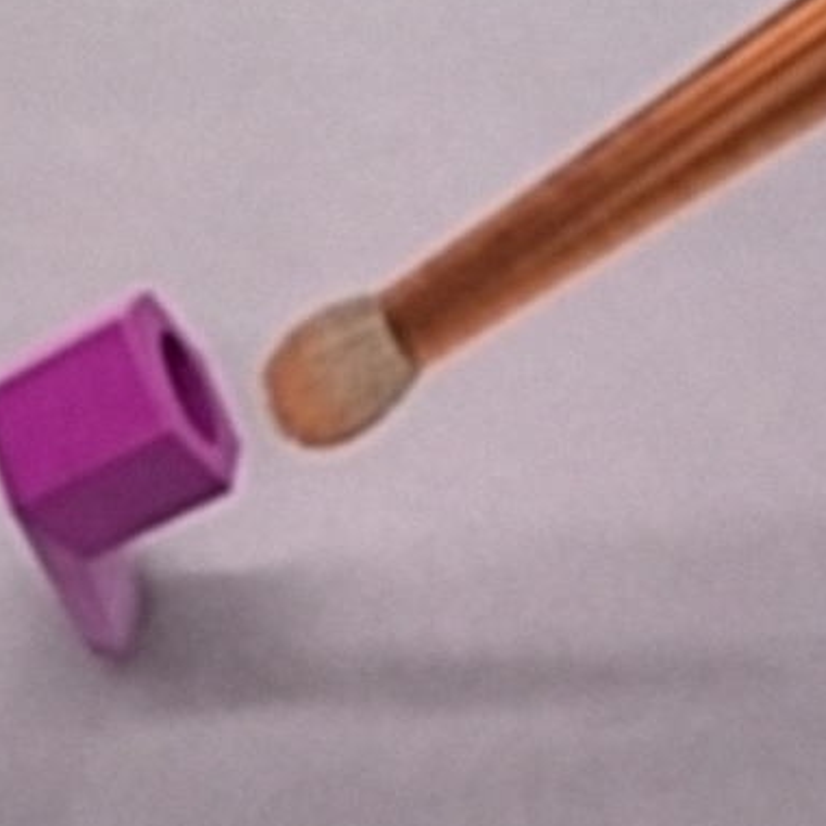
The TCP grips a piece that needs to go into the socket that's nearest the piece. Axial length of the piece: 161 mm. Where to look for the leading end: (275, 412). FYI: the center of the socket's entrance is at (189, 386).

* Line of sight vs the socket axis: 74°
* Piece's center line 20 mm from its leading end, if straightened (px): (470, 315)
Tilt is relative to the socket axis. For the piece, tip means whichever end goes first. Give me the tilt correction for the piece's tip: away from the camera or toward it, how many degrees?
Toward the camera, 21°
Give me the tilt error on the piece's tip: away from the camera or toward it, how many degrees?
Away from the camera, 21°
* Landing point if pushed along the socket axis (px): (204, 447)
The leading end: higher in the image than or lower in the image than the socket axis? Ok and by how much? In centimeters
0.61 cm lower
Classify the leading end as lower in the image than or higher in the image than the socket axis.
Lower
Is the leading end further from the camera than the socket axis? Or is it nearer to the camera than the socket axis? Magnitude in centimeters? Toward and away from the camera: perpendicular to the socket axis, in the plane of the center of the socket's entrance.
0.52 cm nearer
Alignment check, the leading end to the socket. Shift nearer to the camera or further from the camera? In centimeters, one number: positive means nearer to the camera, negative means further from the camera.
-0.52
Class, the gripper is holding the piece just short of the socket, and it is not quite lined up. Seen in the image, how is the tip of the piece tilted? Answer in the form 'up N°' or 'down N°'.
down 7°
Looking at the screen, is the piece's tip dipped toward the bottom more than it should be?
Yes
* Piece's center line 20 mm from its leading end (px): (448, 297)
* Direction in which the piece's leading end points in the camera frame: [-0.69, 0.47, 0.55]
